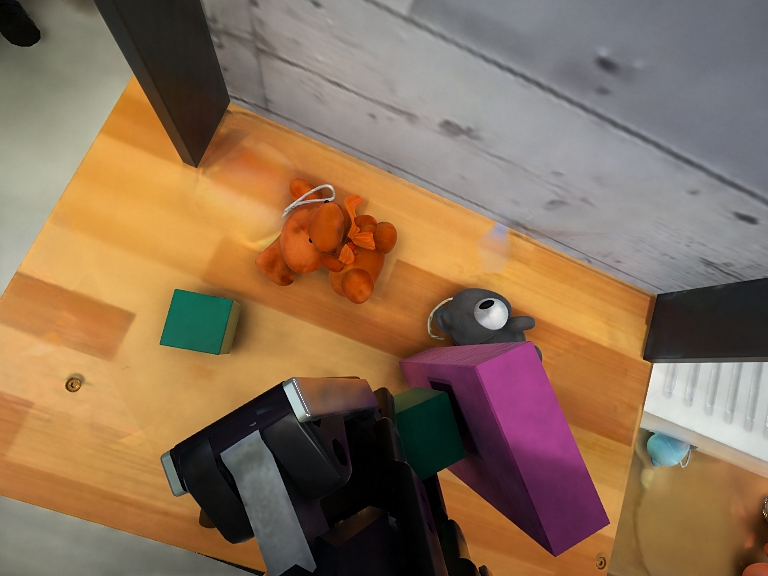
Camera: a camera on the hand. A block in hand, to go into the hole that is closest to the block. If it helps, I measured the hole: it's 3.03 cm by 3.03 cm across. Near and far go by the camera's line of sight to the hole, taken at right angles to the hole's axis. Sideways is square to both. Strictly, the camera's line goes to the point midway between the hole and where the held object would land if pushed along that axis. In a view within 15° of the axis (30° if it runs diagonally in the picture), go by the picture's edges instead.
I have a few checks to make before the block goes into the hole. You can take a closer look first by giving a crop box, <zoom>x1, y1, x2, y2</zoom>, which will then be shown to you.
<zoom>400, 350, 520, 470</zoom>
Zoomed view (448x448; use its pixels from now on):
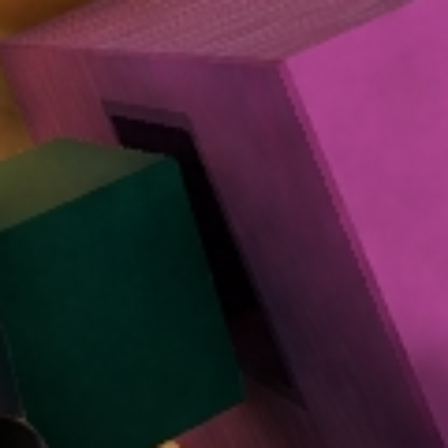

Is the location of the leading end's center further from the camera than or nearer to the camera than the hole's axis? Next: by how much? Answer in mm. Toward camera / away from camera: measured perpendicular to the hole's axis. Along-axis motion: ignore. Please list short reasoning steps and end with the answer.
Leading end at (148, 257), hole at (193, 239)
Gap along the axis ≈ 4.7 mm
Pushed straight in, it lands at (182, 241)
Its miss has a component of 11.1 px further from the camera
Scale that way ≈ 2.11 px/mm
Offset = 11.1 / 2.11 = 5.3 mm
So: further, 5.3 mm

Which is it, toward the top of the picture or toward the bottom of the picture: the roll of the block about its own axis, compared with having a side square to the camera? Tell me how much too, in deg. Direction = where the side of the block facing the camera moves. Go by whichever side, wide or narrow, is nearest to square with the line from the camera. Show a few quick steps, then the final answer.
Across its leading end, its midline runs from (115, 143) to (182, 371)
Square to the camera, that would run from (97, 147) to (202, 373)
So it's rolled about 20° toward the bottom of the picture
So: down, 20°

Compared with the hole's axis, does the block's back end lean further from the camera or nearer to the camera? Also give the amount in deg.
nearer, 12°

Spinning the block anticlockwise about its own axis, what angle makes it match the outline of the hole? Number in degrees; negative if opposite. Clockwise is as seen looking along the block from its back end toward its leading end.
5

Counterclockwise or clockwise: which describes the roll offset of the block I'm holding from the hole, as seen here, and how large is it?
Clockwise, 5°.

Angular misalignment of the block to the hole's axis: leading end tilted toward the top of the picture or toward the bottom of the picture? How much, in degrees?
0°

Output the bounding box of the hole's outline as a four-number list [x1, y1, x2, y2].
[109, 113, 294, 390]

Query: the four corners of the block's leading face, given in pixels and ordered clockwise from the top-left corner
(60, 134), (177, 155), (251, 400), (123, 346)

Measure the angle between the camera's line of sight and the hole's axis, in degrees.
75°

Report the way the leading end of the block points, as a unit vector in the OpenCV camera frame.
[0.88, -0.25, 0.41]
